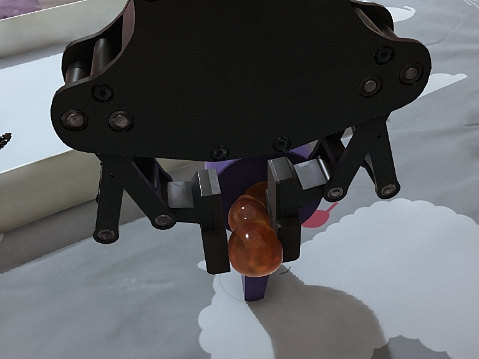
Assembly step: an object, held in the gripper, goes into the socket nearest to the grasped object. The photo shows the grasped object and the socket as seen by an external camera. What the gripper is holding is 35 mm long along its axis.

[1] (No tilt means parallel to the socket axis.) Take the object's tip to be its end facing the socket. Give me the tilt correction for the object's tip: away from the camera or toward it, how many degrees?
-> Toward the camera, 2°

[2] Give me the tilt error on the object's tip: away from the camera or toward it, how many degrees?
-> Away from the camera, 2°

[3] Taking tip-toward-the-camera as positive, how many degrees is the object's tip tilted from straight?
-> -2 degrees

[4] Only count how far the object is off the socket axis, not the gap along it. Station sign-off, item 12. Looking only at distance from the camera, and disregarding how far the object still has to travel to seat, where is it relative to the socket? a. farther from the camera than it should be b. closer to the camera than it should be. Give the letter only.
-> b

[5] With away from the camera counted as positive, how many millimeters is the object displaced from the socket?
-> -2.5 mm

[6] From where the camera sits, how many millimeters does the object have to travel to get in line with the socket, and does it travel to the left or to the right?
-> 7.8 mm, to the right

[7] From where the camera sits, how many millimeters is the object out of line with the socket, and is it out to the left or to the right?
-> 7.8 mm, to the left
